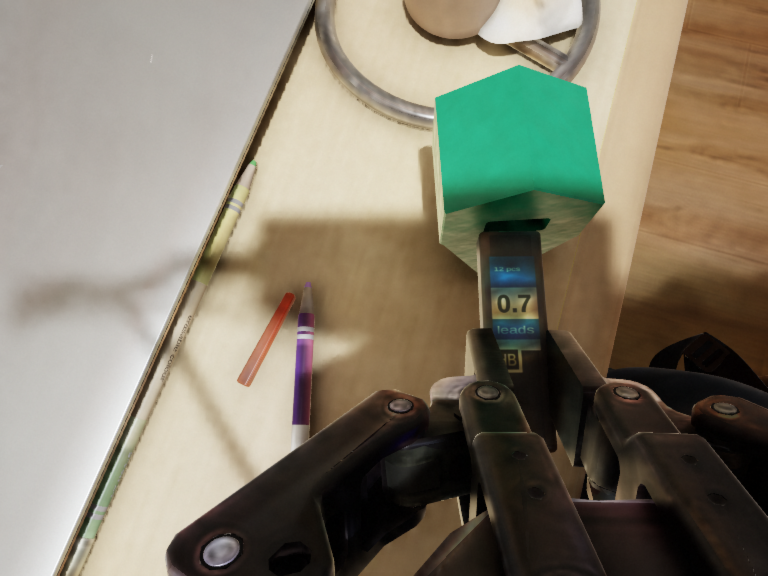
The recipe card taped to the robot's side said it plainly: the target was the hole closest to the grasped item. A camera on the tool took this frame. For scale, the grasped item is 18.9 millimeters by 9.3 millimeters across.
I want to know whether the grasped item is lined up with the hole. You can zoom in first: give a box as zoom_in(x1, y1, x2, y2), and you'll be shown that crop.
zoom_in(390, 160, 660, 430)
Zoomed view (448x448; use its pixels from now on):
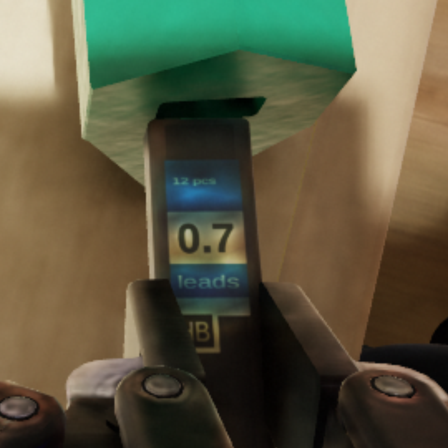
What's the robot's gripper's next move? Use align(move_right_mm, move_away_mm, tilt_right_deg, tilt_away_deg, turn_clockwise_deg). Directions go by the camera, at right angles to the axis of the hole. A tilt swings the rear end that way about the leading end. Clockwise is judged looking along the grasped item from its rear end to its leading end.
align(2.9, -0.5, 2, 1, 0)
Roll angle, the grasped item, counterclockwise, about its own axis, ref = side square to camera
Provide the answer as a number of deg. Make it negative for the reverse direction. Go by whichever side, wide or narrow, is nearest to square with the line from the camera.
-11
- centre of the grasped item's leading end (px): [194, 125]
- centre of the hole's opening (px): [209, 109]
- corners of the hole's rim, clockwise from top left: [160, 102], [268, 96], [255, 116], [153, 122]
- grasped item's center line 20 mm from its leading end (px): [201, 227]
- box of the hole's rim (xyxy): [153, 96, 268, 122]
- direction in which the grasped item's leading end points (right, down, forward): [0.00, -0.96, 0.27]
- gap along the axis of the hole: 2.5 mm
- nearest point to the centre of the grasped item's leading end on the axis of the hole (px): [210, 122]
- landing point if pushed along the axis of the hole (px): [193, 112]
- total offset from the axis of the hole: 3.0 mm
